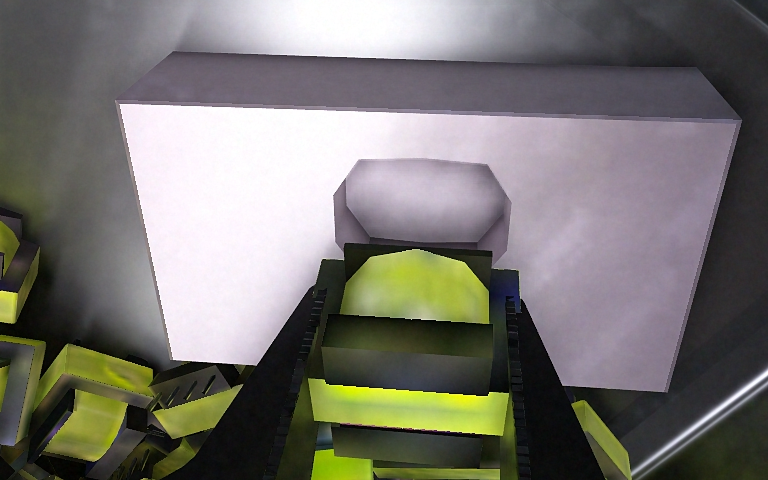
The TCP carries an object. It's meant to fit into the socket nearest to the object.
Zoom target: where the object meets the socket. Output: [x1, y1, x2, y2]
[250, 50, 680, 480]
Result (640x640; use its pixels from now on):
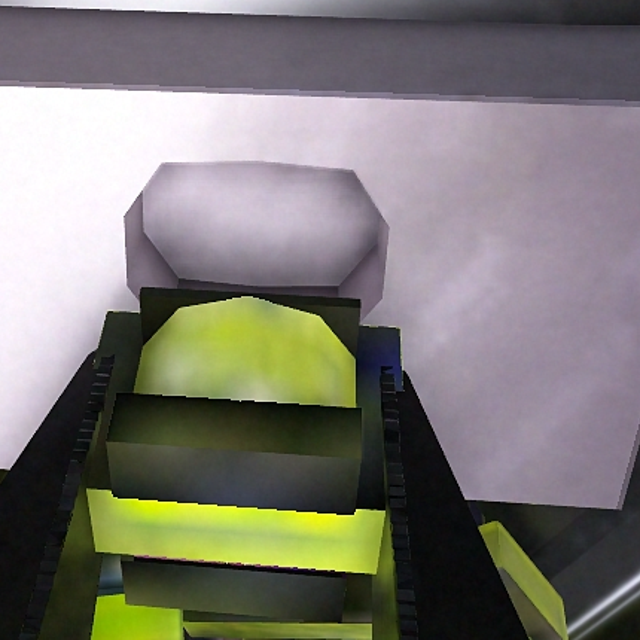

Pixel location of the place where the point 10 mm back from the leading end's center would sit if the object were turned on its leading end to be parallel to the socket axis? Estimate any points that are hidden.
[243, 426]

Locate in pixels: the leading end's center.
[251, 351]

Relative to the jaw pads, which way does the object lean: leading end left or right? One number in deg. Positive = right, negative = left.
1

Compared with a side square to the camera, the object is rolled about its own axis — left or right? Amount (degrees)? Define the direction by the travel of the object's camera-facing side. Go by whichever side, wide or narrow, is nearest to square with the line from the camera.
3° left

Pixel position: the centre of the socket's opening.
[254, 257]

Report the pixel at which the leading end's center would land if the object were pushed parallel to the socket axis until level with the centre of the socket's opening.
[260, 260]

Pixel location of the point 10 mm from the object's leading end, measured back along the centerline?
[242, 441]

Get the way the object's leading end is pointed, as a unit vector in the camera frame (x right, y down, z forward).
[0.11, -0.65, 0.75]

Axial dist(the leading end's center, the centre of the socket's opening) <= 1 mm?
no

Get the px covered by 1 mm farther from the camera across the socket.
8.9

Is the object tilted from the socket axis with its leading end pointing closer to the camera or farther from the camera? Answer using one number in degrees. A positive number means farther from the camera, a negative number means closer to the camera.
-9

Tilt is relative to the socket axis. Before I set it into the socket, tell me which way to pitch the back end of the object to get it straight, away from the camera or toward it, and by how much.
Toward the camera by 9°
